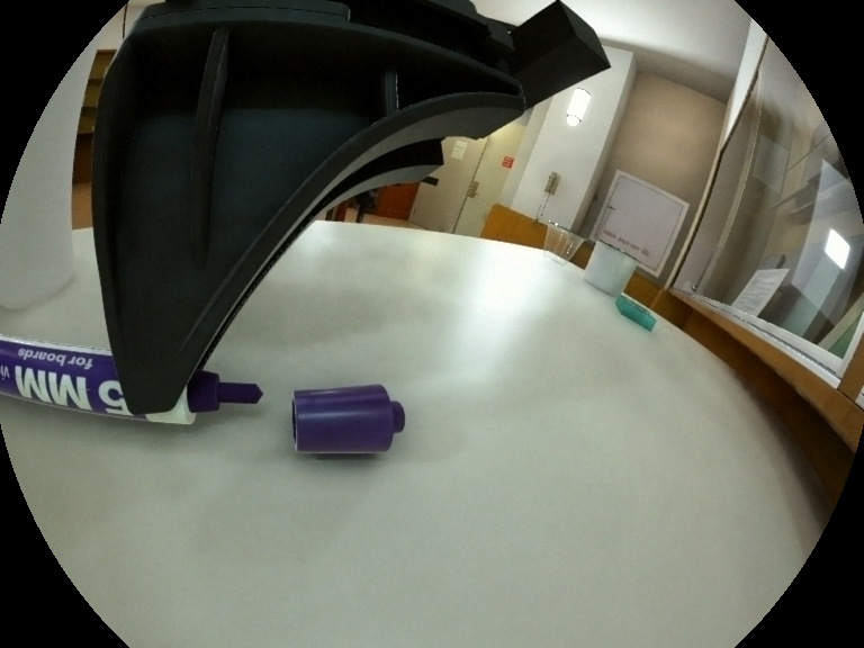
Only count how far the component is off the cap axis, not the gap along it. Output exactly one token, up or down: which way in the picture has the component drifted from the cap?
up
